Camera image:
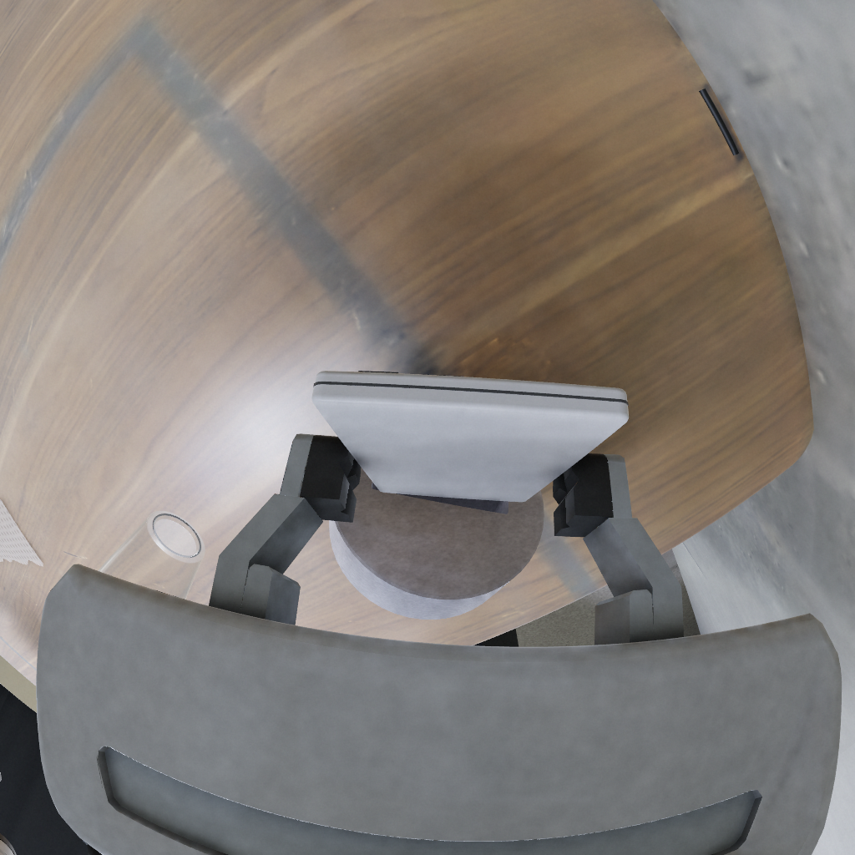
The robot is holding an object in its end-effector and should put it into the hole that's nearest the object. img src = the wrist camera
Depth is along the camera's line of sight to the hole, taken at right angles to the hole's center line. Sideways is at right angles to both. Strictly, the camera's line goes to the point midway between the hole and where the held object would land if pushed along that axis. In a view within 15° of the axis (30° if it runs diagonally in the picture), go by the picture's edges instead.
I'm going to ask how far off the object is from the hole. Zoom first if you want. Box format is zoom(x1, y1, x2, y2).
zoom(210, 260, 660, 710)
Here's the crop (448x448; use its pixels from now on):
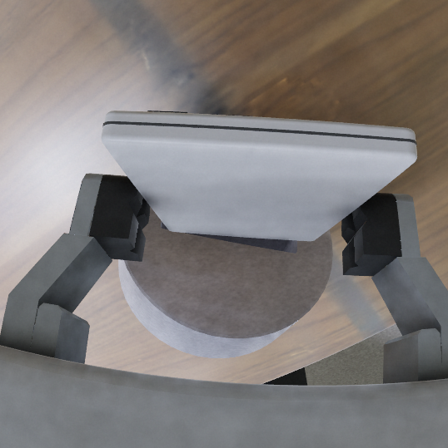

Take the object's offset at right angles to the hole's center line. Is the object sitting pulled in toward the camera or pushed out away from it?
Pulled in toward the camera, 12.5 mm.

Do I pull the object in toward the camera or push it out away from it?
Push it out away from the camera, 12.5 mm.

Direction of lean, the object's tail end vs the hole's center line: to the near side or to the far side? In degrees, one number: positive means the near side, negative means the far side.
+22

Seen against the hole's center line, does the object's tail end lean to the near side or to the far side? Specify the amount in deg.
near side, 22°

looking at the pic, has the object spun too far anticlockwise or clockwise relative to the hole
anticlockwise

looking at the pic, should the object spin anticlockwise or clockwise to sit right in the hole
clockwise

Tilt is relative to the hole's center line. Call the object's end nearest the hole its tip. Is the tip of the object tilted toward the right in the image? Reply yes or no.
yes

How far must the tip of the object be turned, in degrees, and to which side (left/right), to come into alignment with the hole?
3 degrees, left

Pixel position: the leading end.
[240, 229]

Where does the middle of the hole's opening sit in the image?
[231, 230]

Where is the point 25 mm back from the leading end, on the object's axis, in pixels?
[245, 212]

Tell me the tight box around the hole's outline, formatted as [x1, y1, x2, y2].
[159, 205, 297, 253]

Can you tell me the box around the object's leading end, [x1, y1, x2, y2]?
[168, 215, 311, 242]

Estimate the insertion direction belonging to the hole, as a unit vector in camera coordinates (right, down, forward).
[-0.20, 0.62, 0.76]

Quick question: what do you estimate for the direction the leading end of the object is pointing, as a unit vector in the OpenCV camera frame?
[0.00, 0.34, 0.94]

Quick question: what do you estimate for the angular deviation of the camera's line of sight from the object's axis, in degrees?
12°

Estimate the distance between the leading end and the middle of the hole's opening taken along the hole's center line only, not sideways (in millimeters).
22.0 mm

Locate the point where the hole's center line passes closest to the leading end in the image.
[245, 200]

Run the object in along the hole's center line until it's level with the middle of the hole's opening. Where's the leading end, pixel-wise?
[226, 257]
